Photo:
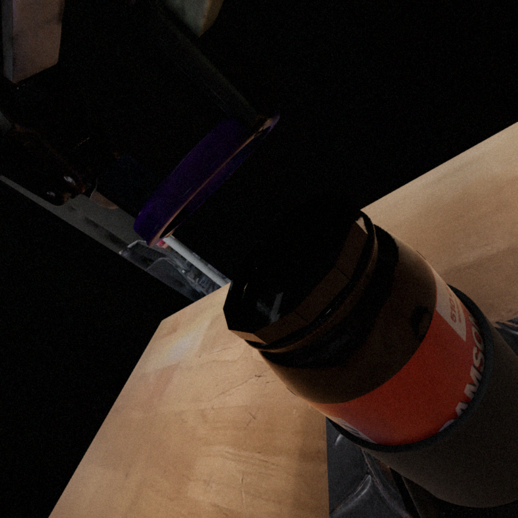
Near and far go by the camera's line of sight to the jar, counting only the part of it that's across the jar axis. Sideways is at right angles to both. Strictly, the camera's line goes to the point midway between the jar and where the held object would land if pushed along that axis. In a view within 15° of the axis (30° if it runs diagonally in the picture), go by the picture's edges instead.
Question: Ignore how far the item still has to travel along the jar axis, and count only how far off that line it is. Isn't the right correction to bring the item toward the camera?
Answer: Yes
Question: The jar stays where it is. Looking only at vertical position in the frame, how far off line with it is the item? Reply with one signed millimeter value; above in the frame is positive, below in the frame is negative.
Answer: +3.8 mm
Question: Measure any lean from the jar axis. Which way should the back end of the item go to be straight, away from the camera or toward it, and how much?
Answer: Toward the camera, 9 degrees.
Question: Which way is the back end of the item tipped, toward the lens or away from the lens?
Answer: Away from the lens
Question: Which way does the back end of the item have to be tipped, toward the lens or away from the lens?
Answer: Toward the lens
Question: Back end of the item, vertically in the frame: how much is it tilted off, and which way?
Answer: 4°, up
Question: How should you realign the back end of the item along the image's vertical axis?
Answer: Tilt it down
